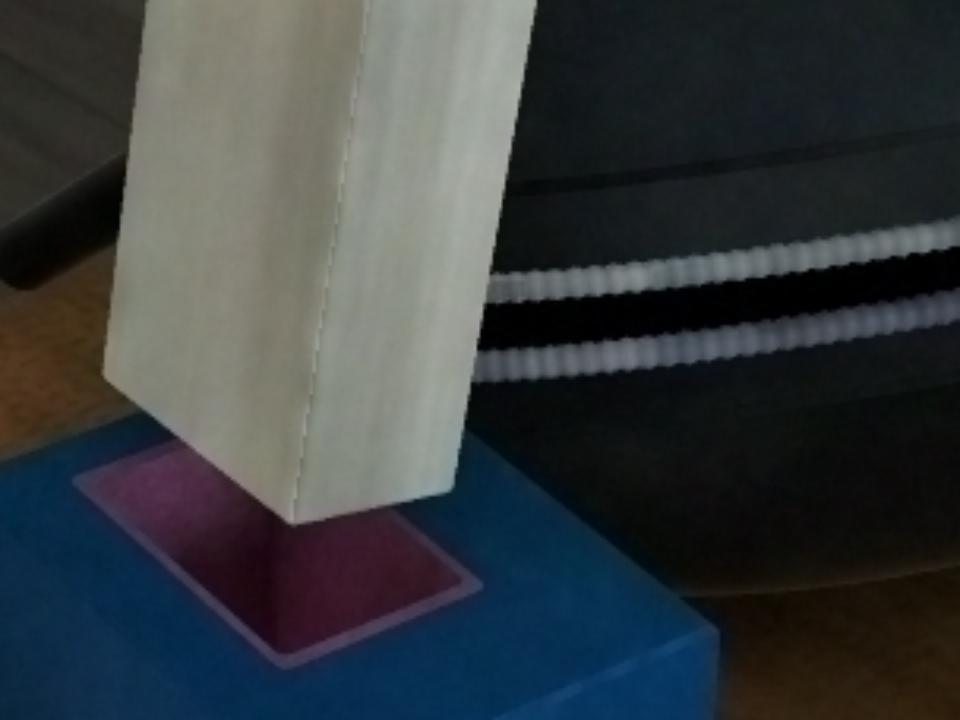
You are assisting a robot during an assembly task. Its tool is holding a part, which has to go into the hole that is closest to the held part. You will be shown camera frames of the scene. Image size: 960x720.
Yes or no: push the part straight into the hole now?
No. Swing the part's back end 8° left and 7° to the near side, pivoting on its lower end. Then guide it straight in.
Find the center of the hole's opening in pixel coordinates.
(275, 532)
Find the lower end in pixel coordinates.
(275, 436)
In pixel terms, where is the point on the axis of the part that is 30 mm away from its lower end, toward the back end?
(331, 51)
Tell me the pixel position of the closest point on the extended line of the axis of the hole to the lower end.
(273, 436)
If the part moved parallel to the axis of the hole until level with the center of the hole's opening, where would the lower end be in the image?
(276, 531)
